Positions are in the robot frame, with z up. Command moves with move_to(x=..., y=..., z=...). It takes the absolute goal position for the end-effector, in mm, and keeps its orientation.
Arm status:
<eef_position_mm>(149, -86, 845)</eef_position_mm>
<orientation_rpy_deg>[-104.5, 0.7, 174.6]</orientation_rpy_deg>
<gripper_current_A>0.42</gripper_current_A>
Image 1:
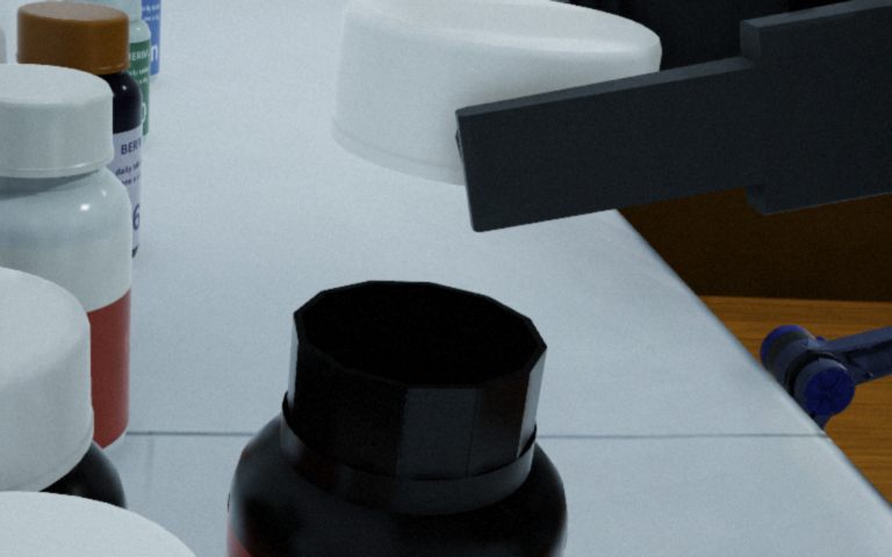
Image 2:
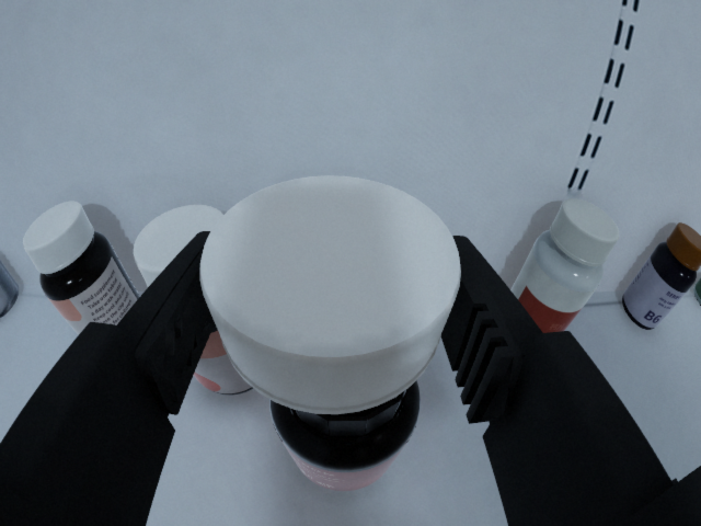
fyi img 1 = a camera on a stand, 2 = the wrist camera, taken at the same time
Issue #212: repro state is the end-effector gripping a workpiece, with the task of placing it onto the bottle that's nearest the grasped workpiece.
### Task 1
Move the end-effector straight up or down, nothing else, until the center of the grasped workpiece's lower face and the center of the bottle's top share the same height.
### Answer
move_to(x=149, y=-86, z=812)

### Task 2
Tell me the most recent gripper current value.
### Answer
0.42 A

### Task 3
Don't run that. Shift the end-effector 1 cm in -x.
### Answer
move_to(x=139, y=-86, z=845)
